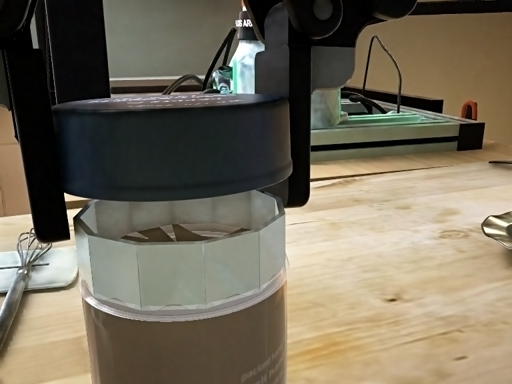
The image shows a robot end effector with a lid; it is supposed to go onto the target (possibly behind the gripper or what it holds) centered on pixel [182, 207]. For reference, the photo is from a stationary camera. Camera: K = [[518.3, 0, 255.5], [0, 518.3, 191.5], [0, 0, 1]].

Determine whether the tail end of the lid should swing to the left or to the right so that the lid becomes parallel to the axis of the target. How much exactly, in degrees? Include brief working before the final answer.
Leading end at [177, 172]
10 mm back along its center line: [174, 128]
If it were straight, that would be at [174, 128]
The difference has a component of 0.5 px to the left
At about 4.6 px/mm, that's 0.5 / 4.6 = 0.1 mm
Its tail end leans asin(0.1 / 10) = 1° that way, so its leading end points to the right
Final answer: 1° right

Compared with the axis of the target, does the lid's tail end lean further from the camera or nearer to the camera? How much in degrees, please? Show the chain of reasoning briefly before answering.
If it were straight, the lid would be seen about 77° from end-on
It's seen about 79° from end-on
Its tail end leans 79 - 77 = 2° further from the camera, so its leading end points nearer to the camera
Final answer: 2° further

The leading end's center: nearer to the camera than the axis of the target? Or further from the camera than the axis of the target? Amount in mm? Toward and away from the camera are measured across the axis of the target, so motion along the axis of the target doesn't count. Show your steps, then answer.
Leading end at [177, 172], target at [182, 207]
Gap along the axis ≈ 6.8 mm
Pushed straight on, it lands at [178, 201]
Its miss has a component of 5.9 px further from the camera
Scale that way ≈ 1.28 px/mm
Offset = 5.9 / 1.28 = 4.6 mm
Final answer: 4.6 mm further
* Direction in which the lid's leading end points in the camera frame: [0.03, 0.97, 0.24]
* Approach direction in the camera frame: [0.01, 0.96, 0.27]
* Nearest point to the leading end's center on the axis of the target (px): [181, 177]
